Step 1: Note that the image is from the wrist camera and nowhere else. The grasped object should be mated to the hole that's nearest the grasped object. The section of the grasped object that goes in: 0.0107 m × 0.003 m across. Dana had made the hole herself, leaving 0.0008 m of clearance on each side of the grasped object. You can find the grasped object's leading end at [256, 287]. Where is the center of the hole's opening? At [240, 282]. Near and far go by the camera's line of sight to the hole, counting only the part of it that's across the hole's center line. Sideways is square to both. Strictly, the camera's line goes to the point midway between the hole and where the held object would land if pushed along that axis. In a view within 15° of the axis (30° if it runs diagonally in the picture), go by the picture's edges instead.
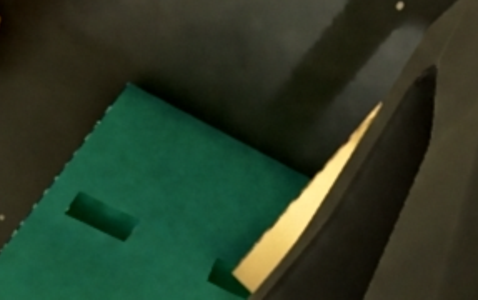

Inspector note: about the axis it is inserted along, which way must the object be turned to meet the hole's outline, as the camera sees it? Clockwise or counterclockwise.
counterclockwise
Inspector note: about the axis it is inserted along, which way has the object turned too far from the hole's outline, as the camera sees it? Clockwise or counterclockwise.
clockwise
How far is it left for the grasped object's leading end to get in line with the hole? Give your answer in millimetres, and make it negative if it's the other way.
+2.7
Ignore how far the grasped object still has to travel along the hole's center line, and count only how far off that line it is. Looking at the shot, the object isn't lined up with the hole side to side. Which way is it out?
Right
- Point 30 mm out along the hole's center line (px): [318, 198]
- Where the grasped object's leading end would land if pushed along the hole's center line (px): [250, 293]
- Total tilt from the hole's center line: 1 degree
